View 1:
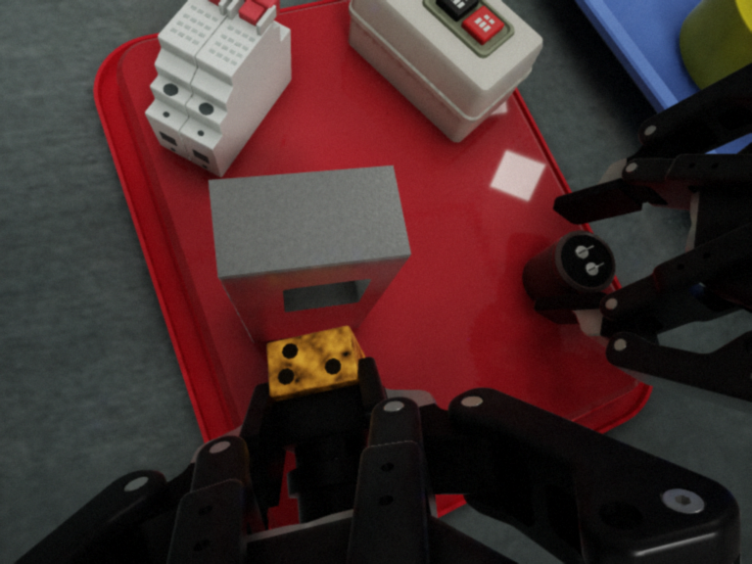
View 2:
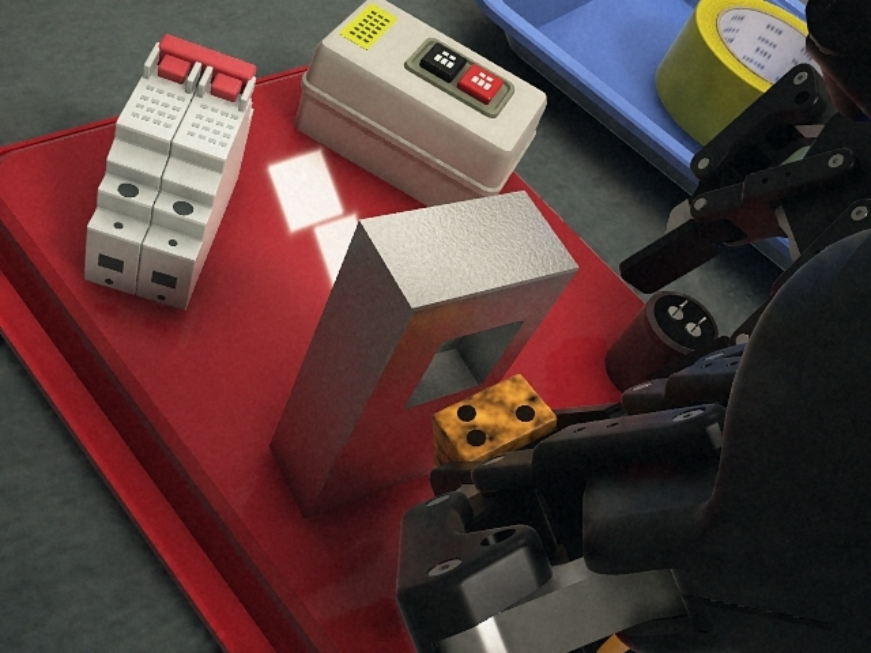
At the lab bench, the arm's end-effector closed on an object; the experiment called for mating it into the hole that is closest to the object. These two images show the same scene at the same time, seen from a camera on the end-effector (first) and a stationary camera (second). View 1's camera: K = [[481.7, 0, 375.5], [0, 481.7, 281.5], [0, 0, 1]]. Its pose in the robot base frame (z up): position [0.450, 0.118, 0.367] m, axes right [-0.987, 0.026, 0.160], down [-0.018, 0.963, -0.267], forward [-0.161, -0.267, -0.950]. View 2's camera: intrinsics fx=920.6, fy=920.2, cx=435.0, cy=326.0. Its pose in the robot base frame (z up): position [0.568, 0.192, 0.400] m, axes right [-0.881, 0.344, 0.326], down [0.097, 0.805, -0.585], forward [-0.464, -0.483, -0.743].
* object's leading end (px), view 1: (319, 349)
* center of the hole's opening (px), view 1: (325, 296)
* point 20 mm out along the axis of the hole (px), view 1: (333, 352)
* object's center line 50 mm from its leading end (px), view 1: (338, 502)
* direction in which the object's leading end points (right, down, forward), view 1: [-0.17, -0.87, 0.47]
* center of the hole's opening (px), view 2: (463, 364)
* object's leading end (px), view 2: (475, 428)
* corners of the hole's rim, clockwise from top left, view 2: (442, 341), (526, 318), (481, 384), (403, 409)
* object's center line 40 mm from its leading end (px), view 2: (558, 537)
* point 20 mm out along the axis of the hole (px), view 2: (498, 422)
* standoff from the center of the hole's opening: 17.5 mm
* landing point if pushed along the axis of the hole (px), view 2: (445, 378)
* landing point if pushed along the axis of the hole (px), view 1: (312, 301)
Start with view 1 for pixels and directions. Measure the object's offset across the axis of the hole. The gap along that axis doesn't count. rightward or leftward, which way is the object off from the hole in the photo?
leftward
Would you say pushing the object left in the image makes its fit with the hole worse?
Yes
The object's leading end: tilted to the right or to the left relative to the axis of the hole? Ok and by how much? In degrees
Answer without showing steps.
right, 1 degree
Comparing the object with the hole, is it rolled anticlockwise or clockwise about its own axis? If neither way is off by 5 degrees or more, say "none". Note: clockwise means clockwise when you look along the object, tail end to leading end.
anticlockwise
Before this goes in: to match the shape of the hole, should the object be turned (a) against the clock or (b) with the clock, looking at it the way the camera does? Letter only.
b
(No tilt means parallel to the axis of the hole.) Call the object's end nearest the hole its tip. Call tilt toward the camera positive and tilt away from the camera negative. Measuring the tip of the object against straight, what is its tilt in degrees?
-14°
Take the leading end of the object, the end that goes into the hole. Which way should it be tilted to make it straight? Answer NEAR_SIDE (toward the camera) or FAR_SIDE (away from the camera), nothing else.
NEAR_SIDE
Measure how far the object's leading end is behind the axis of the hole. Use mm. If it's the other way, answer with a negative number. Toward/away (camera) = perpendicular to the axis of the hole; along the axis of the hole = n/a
4.9
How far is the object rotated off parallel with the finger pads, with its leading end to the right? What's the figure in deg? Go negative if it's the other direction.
3
